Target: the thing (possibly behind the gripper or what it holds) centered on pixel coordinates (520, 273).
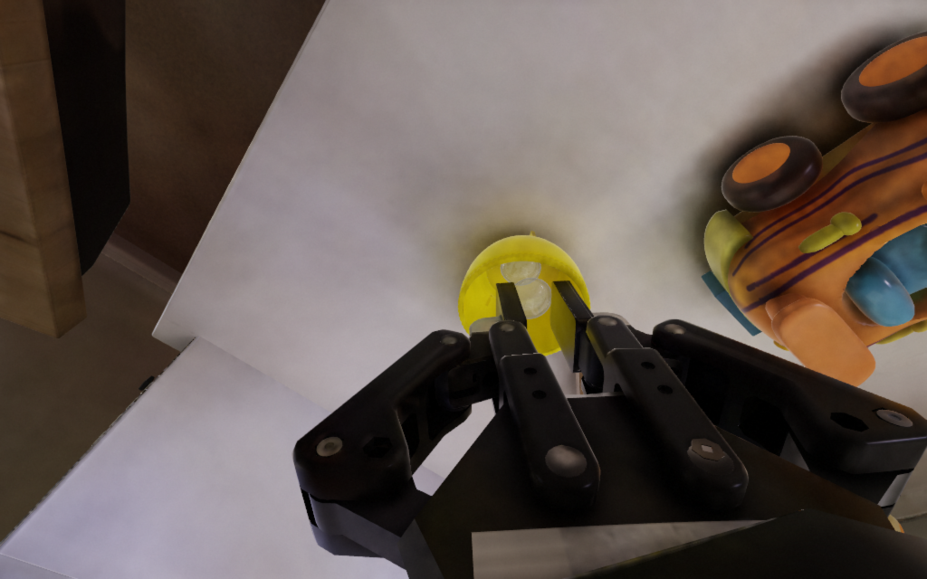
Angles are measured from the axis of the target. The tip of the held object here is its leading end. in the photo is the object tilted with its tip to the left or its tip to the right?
left
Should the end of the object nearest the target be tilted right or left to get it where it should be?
right
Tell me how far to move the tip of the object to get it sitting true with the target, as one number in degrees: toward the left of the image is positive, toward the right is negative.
-9°
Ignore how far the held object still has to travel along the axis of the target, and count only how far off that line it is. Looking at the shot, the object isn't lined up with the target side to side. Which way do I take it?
Left
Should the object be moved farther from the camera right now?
Yes
